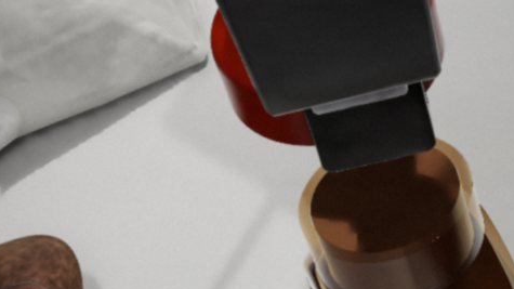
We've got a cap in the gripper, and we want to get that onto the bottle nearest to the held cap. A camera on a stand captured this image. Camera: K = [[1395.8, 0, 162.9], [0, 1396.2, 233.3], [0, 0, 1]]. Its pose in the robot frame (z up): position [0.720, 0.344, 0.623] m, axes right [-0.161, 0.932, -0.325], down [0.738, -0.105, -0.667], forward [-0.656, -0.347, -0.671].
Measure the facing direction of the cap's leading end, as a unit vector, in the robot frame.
[-0.07, -0.03, -1.00]
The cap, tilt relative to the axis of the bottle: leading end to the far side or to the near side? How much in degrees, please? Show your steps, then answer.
Leading end at (334, 63)
10 mm back along its center line: (322, 27)
If it were straight, that would be at (321, 25)
The difference has a component of 2.4 px to the near side
At about 3.07 px/mm, that's 2.4 / 3.07 = 0.8 mm
Its tail end leans asin(0.8 / 10) = 5° that way, so its leading end points to the far side
So: Far side, 5°
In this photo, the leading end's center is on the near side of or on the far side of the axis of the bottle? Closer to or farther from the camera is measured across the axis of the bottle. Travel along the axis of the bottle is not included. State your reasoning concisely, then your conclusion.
Leading end at (334, 63), bottle at (383, 194)
Gap along the axis ≈ 35.9 mm
Pushed straight on, it lands at (374, 186)
Its miss has a component of 10.5 px to the far side
Scale that way ≈ 3.18 px/mm
Offset = 10.5 / 3.18 = 3.3 mm
So: Far side
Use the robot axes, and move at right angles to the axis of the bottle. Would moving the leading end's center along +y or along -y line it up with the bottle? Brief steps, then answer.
Move right ≈ 1.4 mm, along [-0.27, 0.96, 0.00]
Move to the far side ≈ -3.3 mm, along [-0.96, -0.27, 0.00]
y: 1.4 × 0.96 + -3.3 × -0.27 = 2.2 mm
So: +y
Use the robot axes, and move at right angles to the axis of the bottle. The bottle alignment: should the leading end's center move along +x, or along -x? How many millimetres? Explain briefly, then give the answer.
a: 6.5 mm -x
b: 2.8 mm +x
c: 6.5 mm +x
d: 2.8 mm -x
Move right ≈ 1.4 mm, along [-0.27, 0.96, 0.00]
Move to the far side ≈ -3.3 mm, along [-0.96, -0.27, 0.00]
x: 1.4 × -0.27 + -3.3 × -0.96 = 2.8 mm
So: b
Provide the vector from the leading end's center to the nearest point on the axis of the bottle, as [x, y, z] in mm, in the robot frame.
[2.8, 2.2, 0.0]
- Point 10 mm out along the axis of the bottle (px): (373, 162)
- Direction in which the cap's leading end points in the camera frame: [0.31, 0.61, 0.73]
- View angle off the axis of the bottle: 46°
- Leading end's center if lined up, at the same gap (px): (343, 70)
